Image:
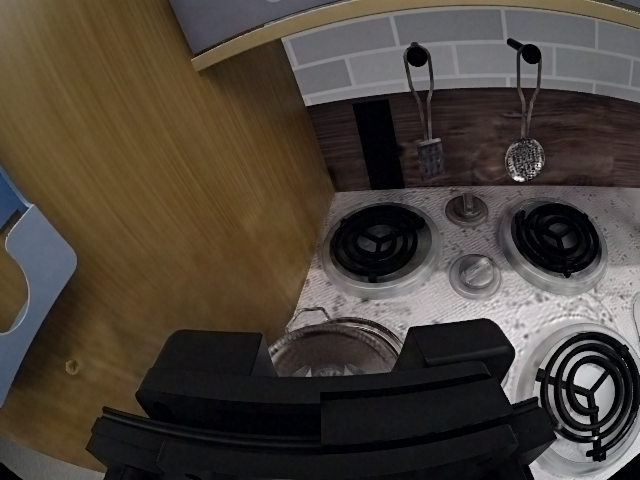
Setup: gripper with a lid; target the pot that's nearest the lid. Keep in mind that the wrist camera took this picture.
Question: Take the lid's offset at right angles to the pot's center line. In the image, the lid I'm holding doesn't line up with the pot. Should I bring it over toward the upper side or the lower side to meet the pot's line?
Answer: upper

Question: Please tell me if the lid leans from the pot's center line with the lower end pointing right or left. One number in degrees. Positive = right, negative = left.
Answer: -17

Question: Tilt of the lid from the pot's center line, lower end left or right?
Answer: Left

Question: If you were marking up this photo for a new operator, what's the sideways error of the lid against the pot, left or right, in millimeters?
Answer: Left, 2 mm

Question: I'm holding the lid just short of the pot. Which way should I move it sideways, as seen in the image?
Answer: Right.
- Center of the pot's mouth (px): (338, 381)
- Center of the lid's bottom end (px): (327, 391)
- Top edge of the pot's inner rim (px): (336, 319)
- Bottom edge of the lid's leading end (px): (328, 469)
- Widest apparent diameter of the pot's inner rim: 142 px
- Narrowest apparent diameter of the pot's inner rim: 129 px
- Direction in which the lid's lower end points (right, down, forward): [0.00, 0.70, 0.71]
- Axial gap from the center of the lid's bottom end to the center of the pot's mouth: 0.021 m
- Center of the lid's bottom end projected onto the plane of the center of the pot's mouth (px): (336, 399)
